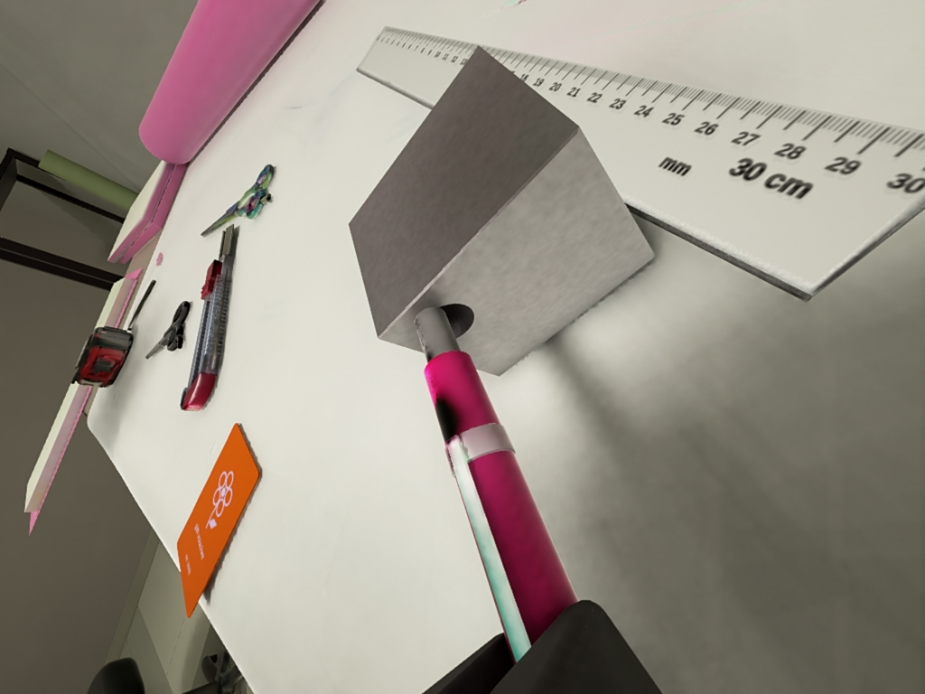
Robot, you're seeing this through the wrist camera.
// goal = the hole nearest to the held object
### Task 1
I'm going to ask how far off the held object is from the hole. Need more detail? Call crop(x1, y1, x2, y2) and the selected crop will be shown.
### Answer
crop(310, 260, 560, 510)
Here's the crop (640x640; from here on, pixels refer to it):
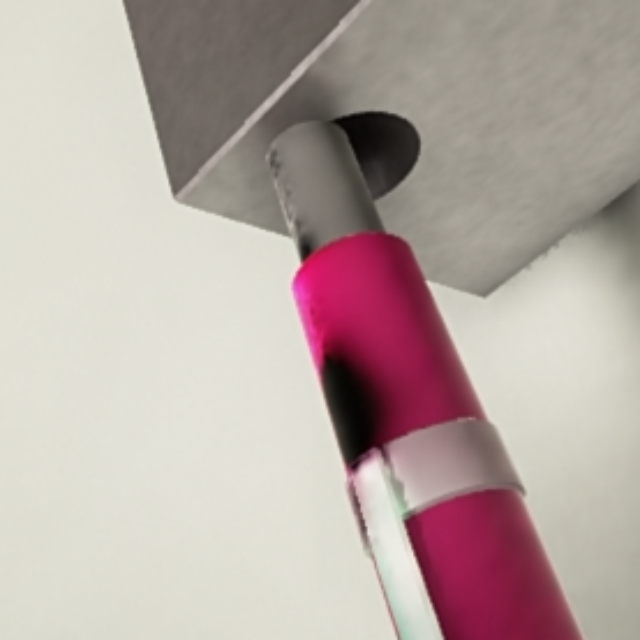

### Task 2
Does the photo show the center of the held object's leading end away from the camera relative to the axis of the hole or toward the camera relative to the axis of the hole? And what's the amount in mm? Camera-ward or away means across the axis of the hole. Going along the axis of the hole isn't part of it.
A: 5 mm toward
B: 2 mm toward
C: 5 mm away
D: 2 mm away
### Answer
A

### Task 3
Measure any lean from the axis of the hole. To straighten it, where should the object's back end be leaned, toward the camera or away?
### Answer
It should be leaned away from the camera.

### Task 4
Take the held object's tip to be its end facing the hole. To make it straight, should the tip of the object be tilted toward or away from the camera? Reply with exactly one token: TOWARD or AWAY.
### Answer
TOWARD

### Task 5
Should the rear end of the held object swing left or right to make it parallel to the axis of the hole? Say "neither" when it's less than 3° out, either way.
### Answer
neither

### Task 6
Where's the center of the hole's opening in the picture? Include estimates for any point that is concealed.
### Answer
x=352, y=164

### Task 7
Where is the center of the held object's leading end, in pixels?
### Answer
x=305, y=146

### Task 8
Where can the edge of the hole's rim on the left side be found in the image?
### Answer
x=283, y=192

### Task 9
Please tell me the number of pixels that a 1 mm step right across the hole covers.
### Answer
11.4

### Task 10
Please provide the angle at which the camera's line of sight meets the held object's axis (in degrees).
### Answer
48.0°

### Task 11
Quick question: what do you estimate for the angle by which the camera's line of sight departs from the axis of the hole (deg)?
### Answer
52.0°

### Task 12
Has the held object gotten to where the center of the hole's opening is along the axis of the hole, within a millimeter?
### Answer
yes

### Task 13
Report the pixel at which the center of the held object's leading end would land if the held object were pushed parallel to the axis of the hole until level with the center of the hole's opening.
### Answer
x=305, y=145
